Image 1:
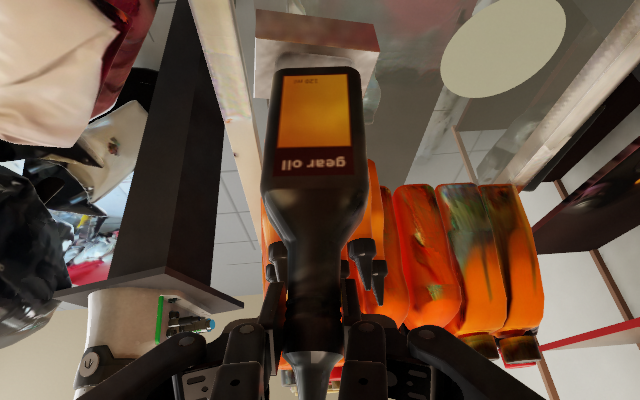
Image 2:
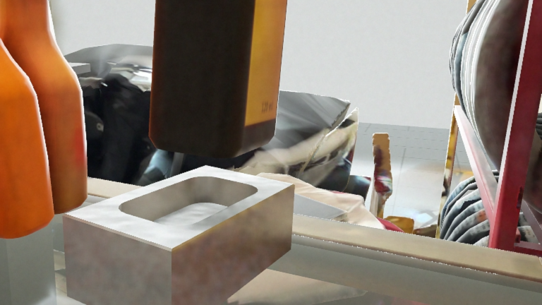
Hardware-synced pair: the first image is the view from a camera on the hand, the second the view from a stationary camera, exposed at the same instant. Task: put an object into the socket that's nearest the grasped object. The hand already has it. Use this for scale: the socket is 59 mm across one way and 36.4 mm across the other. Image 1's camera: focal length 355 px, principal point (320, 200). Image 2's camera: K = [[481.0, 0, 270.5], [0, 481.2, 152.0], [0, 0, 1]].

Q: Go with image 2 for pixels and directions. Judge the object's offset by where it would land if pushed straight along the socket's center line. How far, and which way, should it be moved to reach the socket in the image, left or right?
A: 9 mm left
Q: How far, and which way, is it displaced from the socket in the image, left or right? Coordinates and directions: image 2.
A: 9 mm right
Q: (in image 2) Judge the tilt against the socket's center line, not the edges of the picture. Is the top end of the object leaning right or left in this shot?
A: Right.
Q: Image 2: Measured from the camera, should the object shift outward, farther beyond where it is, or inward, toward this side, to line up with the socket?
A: Outward
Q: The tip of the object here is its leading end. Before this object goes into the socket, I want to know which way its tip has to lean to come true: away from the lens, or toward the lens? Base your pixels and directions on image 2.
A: Away from the lens
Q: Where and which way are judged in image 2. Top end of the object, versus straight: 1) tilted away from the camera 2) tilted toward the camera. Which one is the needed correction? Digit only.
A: 2
